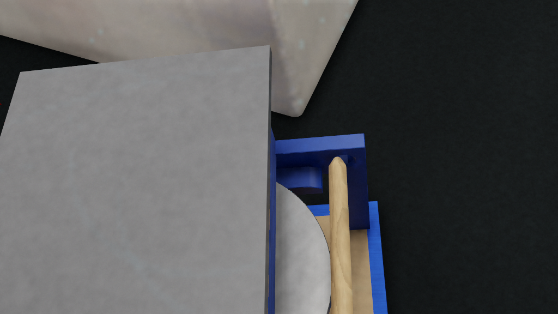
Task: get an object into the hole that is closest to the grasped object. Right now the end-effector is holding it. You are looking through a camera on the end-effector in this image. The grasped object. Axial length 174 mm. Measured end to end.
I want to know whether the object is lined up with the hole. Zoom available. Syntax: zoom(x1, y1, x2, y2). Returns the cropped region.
zoom(300, 130, 400, 230)
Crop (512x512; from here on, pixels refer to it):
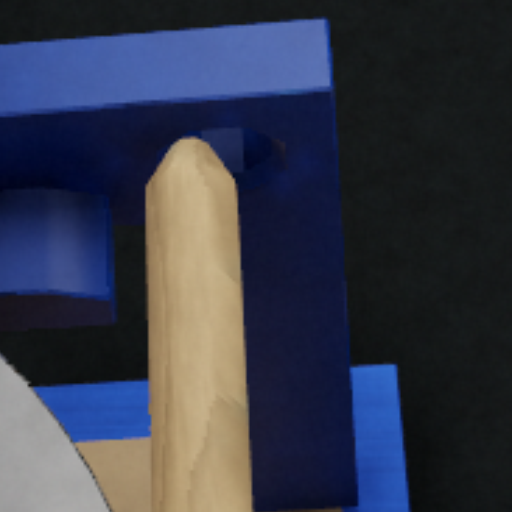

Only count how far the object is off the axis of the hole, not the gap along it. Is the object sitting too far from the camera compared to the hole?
No

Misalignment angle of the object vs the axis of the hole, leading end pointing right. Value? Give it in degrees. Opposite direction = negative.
1

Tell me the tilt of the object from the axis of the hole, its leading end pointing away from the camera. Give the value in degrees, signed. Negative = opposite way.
14

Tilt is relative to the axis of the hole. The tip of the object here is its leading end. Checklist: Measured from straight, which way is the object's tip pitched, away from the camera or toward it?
The tip is pitched 14° away from the camera.

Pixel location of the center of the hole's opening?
(221, 160)

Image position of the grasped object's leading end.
(190, 148)

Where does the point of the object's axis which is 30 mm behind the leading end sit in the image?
(198, 405)

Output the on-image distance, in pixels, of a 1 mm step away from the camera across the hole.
5.2

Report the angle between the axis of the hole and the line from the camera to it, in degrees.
61°

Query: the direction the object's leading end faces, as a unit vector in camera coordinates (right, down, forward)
[0.05, -0.72, 0.69]

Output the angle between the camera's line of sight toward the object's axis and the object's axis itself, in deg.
46°

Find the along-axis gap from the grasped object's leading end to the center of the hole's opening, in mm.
2.6 mm

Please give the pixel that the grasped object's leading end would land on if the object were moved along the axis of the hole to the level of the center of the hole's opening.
(188, 124)
